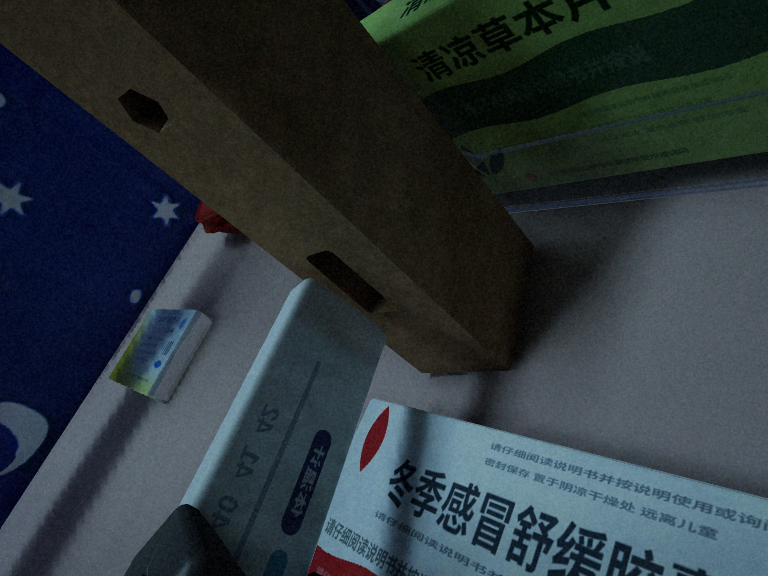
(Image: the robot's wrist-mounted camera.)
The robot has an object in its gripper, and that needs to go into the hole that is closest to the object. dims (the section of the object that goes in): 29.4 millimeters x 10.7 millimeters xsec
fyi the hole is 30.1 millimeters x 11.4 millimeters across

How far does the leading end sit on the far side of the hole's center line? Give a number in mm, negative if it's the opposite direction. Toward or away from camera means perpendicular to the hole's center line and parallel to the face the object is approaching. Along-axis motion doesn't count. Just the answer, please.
+3.6
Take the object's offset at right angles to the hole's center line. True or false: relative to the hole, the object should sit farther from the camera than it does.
False
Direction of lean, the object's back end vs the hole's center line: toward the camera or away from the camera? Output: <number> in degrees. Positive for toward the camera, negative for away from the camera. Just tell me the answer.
+10
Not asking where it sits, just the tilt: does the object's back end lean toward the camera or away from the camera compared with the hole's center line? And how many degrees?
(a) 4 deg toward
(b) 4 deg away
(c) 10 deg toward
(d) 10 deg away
c
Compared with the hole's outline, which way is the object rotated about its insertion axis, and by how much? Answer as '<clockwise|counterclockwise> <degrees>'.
counterclockwise 12
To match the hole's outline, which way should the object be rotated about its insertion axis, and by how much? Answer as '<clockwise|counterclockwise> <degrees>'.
clockwise 12
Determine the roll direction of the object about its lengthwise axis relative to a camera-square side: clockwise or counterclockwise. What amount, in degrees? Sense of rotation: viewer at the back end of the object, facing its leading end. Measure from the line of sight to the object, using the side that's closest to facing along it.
24 deg clockwise
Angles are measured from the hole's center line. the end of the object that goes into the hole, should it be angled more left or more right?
left
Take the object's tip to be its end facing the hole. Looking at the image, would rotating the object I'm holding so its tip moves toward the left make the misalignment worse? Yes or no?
No
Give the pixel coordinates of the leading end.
(342, 308)
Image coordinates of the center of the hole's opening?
(351, 284)
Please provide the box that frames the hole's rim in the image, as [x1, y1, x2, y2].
[306, 250, 396, 313]
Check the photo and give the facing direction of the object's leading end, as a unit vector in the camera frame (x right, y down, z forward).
[0.27, -0.73, 0.62]
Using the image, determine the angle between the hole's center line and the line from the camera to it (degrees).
63
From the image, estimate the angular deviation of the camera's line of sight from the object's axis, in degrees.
55
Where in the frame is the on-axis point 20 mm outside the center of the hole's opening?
(327, 349)
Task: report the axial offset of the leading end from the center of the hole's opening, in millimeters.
6.2
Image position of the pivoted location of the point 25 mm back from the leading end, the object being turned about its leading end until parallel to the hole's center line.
(311, 392)
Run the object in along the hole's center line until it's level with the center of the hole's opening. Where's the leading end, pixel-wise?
(349, 290)
